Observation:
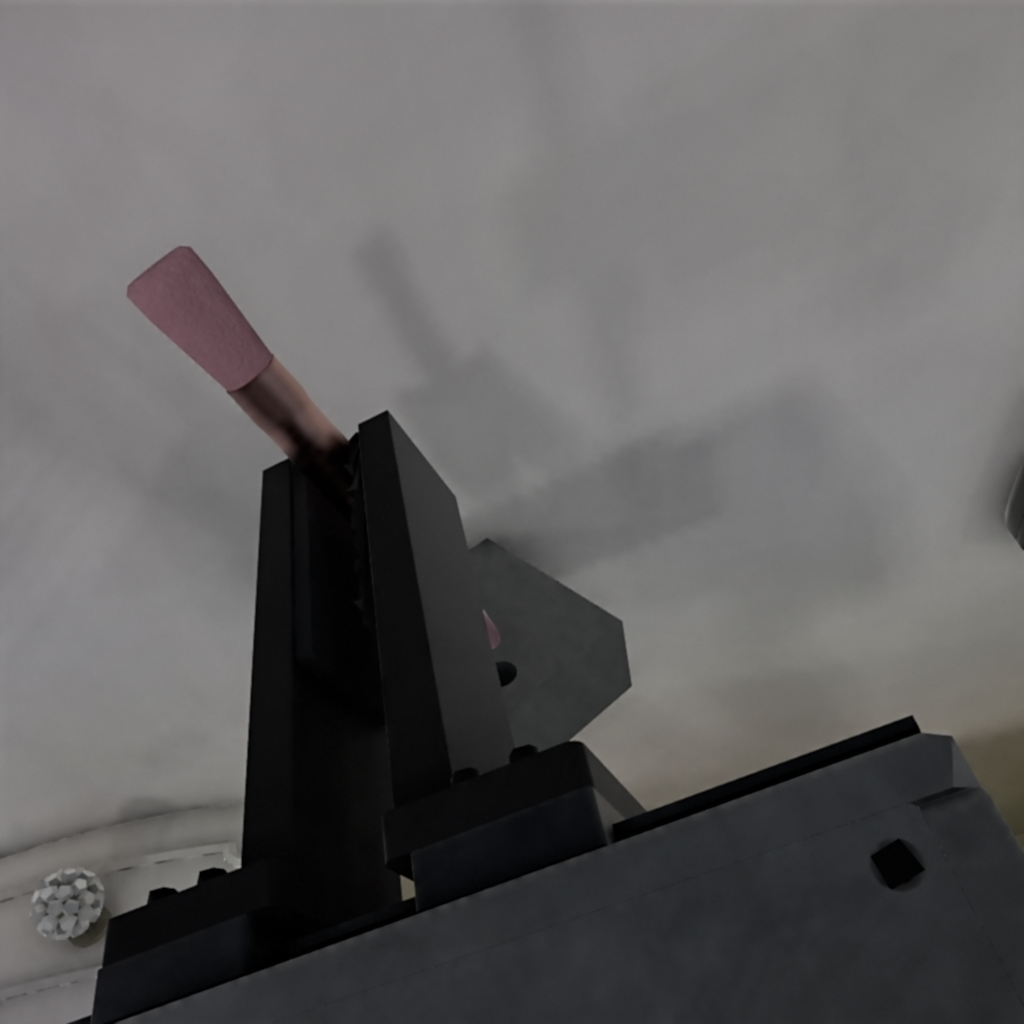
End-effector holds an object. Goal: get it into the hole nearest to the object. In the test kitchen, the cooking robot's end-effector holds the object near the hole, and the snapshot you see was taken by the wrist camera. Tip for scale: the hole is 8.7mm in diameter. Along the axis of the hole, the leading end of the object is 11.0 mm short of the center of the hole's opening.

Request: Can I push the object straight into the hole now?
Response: Not yet. Swing the object's tail end 16.5° to the right and 9.1° further from the camera, pivoting on its leading end. Then guide it straight in.
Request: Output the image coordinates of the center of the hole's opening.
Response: (500, 674)
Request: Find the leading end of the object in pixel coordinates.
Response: (493, 643)
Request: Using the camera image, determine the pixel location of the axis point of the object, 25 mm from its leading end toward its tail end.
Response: (446, 590)
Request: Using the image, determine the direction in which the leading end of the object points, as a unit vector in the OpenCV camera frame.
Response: [0.41, 0.58, 0.70]
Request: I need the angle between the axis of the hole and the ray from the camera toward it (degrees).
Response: 43.3
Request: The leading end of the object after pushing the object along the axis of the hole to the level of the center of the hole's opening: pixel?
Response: (501, 673)
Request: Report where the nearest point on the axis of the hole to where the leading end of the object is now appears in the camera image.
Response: (491, 644)
